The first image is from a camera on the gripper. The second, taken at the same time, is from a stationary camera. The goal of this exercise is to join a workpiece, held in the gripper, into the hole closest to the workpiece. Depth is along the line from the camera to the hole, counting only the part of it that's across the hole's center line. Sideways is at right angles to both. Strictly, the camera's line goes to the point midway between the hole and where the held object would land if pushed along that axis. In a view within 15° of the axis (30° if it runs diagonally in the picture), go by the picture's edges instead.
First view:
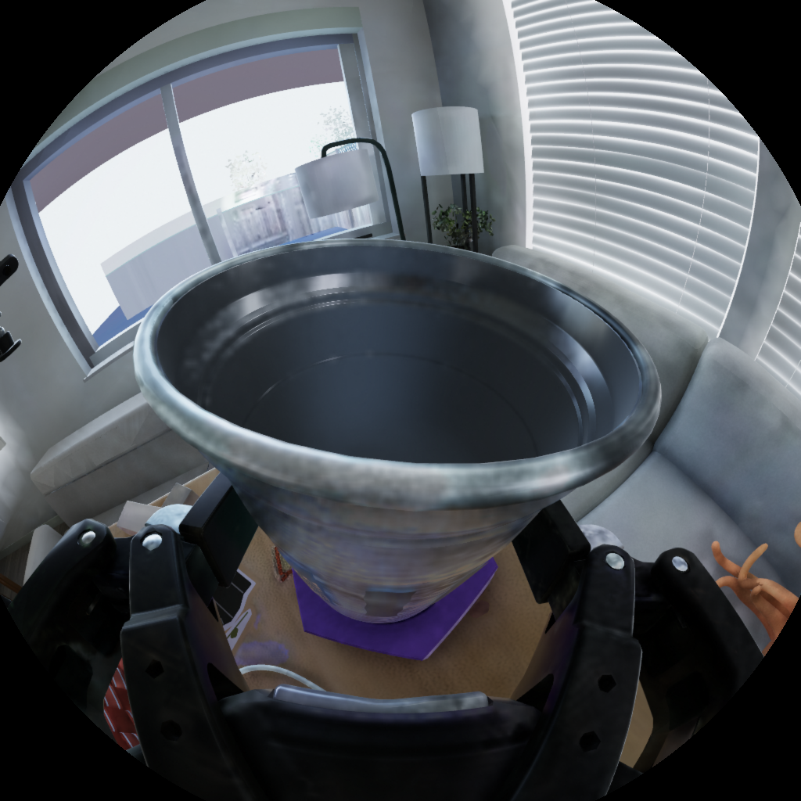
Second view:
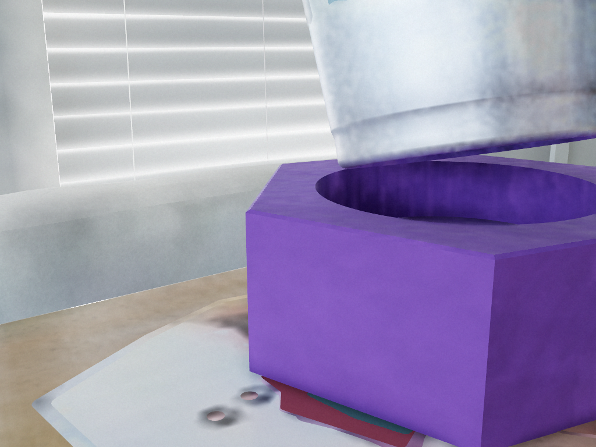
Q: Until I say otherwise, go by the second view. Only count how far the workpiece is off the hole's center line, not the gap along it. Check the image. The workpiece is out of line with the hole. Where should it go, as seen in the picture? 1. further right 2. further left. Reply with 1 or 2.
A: 2
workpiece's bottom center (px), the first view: (378,555)
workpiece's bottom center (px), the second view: (473,152)
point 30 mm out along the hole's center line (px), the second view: (464,64)
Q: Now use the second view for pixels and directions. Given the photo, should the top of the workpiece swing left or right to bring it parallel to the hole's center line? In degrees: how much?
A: right, 10°
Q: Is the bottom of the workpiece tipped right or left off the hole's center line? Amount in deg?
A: right, 10°
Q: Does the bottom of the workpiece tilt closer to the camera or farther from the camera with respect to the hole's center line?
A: closer
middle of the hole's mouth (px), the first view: (382,554)
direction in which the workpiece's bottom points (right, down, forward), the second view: [0.12, 0.99, 0.05]
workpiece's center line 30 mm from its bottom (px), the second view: (459,31)
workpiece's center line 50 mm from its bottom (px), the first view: (383,498)
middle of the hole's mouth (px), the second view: (457,186)
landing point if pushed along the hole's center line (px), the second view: (470,186)
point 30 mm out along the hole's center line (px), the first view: (369,533)
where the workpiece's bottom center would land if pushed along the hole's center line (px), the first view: (381,560)
